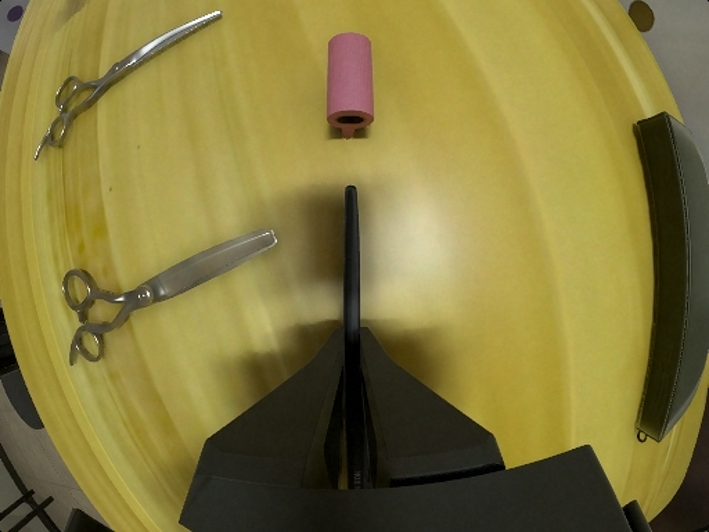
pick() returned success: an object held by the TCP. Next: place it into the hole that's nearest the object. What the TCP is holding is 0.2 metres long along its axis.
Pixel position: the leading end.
(350, 185)

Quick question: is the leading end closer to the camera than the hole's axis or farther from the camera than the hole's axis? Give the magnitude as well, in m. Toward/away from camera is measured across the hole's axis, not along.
Farther, 0.008 m

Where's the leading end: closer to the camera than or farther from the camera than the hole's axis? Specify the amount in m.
Farther, 0.008 m

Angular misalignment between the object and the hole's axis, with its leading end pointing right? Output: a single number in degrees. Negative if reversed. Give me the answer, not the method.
1

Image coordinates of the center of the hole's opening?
(350, 120)

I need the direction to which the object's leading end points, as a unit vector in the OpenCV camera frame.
[0.00, -1.00, -0.04]

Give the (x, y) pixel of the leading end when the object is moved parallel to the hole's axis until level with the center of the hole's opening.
(350, 128)

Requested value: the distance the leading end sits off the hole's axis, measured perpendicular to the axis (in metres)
0.008 m
